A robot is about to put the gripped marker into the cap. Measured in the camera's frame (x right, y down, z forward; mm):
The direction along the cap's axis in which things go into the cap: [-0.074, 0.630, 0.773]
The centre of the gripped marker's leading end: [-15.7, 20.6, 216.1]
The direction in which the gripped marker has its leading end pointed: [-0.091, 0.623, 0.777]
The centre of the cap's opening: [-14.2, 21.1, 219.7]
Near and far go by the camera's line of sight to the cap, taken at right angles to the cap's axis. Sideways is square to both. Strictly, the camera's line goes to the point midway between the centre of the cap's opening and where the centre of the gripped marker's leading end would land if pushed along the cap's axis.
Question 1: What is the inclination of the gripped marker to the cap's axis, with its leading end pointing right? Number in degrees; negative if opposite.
-1
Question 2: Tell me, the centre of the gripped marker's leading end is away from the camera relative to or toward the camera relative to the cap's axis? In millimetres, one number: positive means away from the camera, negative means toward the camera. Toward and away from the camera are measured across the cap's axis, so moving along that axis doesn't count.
-1.8
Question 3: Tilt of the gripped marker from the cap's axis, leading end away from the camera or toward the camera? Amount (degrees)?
0°
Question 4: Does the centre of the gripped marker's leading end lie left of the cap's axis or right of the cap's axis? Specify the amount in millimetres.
1.8 mm left
